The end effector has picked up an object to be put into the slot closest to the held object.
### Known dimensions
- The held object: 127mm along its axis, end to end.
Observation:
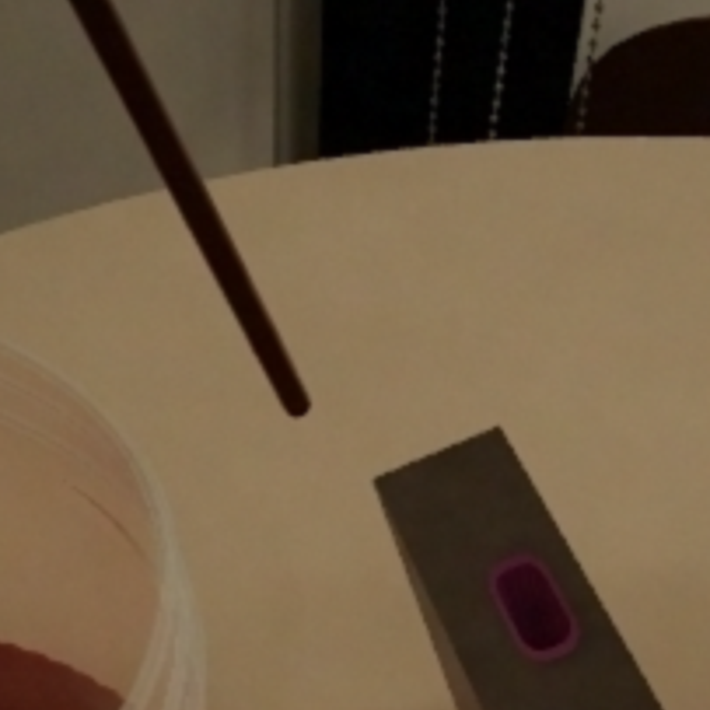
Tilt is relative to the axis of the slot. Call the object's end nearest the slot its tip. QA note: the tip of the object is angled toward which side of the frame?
Right

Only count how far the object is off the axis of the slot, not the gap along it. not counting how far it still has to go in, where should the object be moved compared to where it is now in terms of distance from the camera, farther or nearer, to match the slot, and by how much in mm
nearer, 4 mm

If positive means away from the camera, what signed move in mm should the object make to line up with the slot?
-4 mm

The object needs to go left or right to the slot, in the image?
Right
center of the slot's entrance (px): (532, 606)
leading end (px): (288, 384)
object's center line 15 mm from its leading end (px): (179, 172)
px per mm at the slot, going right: 14.7
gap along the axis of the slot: 0.022 m
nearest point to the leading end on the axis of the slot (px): (469, 370)
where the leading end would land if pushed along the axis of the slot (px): (380, 612)
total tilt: 4°
